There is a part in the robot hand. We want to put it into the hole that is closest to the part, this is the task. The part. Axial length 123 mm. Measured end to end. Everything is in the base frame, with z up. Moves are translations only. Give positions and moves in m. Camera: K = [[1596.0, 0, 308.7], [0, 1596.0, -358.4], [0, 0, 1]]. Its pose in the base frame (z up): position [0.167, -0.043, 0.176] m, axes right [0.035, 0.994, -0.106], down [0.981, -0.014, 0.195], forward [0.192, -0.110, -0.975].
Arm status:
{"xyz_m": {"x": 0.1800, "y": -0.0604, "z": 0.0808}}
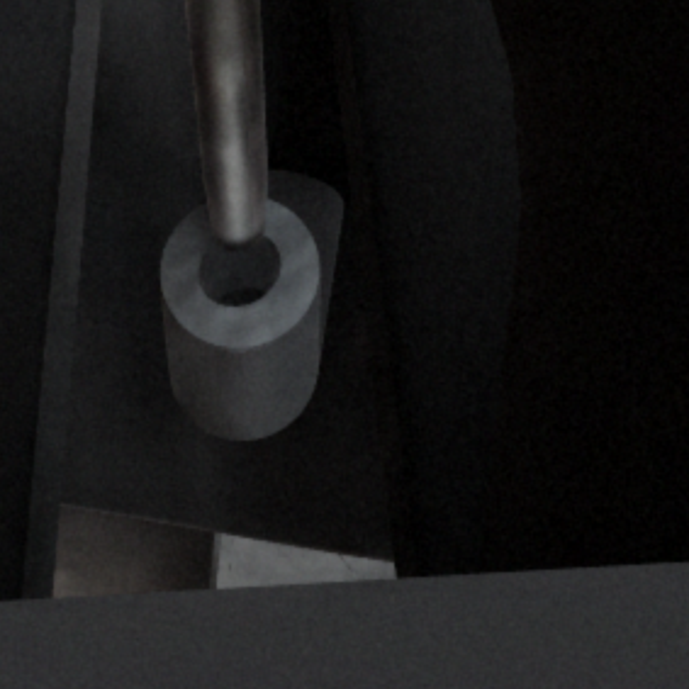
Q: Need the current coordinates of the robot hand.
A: {"x": 0.1800, "y": -0.0604, "z": 0.0808}
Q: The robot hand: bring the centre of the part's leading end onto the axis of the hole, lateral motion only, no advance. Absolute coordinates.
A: {"x": 0.1816, "y": -0.0601, "z": 0.0834}
